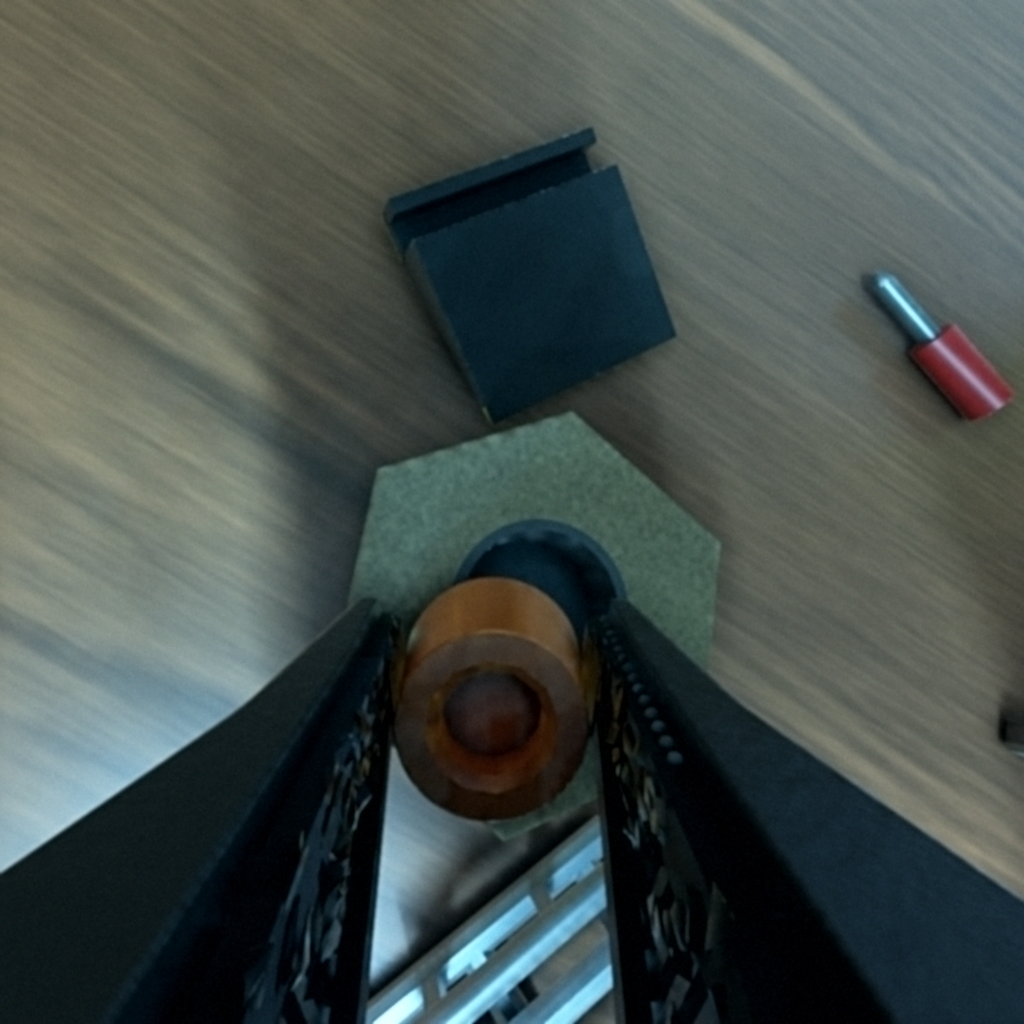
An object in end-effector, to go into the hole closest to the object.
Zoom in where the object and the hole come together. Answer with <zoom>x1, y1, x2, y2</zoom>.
<zoom>230, 460, 660, 890</zoom>
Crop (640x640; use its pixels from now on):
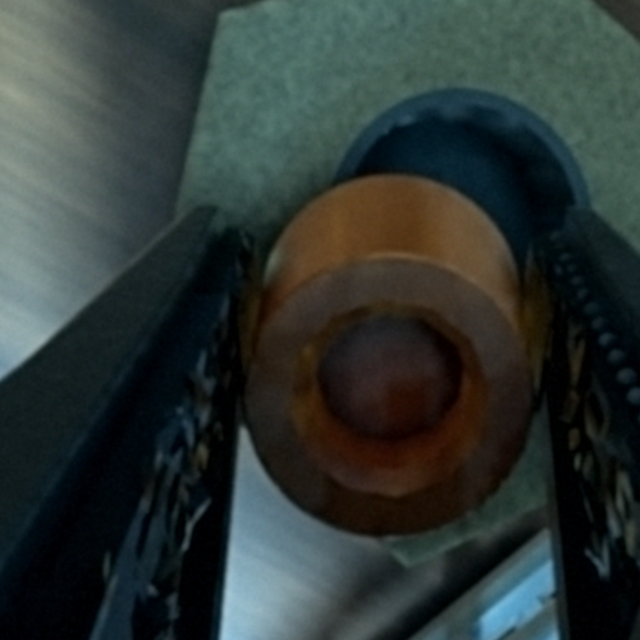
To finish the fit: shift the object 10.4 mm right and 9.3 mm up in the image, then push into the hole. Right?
No. Swing the object's rear end 10 deg right and 13 deg up in the image, pivoting on its leading end. Then make that move, and guide it straight in.
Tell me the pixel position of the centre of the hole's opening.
[463, 223]
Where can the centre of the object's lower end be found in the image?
[391, 302]
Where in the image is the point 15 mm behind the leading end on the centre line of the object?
[390, 346]
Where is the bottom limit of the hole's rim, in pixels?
[464, 349]
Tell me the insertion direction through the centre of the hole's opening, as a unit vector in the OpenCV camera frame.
[-0.20, 0.18, 0.96]
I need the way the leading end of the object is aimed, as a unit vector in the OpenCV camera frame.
[-0.03, -0.04, 1.00]
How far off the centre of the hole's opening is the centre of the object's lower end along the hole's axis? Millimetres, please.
Hard to tell when looking along the axis: roughly 5 to 18 mm. A side view would help.
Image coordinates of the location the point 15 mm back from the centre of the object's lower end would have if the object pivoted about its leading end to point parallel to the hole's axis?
[416, 311]
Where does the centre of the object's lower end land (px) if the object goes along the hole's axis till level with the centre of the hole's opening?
[382, 299]
